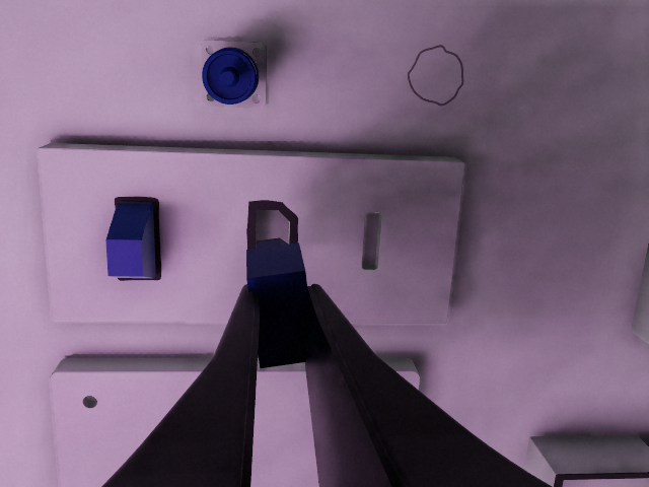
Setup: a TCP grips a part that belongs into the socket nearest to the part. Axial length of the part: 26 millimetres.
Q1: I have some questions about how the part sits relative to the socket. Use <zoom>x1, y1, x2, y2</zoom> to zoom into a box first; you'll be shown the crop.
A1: <zoom>170, 150, 360, 340</zoom>
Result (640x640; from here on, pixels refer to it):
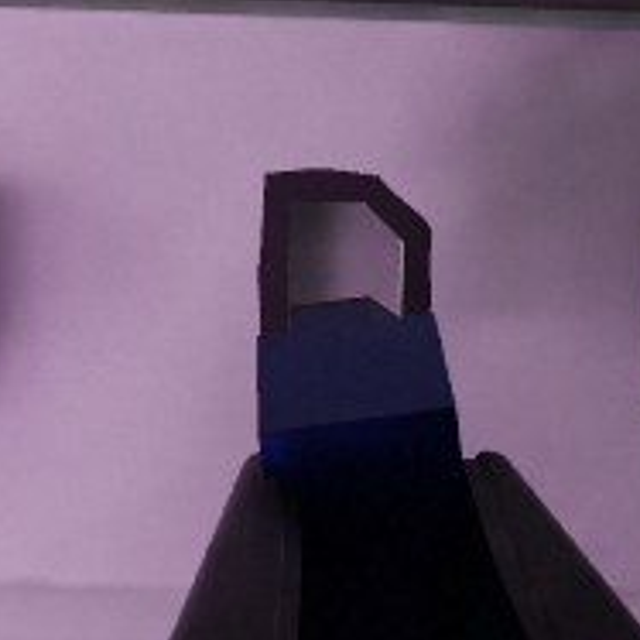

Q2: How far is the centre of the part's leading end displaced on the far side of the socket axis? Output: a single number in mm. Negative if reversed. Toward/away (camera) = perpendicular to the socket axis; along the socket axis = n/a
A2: 0.1

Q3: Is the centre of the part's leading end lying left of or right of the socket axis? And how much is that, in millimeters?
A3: right, 0.5 mm

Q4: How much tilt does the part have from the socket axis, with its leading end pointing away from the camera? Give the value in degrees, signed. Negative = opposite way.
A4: -4

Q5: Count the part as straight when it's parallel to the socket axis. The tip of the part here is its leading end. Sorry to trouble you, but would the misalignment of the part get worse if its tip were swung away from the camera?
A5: No

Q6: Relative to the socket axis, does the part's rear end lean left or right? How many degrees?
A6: right, 1°
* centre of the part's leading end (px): (356, 404)
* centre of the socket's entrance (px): (345, 307)
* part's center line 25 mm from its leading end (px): (376, 565)
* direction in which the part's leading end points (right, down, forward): [-0.12, -0.35, 0.93]
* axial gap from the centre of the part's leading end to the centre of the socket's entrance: 24.7 mm
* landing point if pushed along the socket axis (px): (351, 308)
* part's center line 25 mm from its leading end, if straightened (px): (364, 539)
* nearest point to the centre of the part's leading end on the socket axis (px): (349, 404)
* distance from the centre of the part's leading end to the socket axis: 0.5 mm
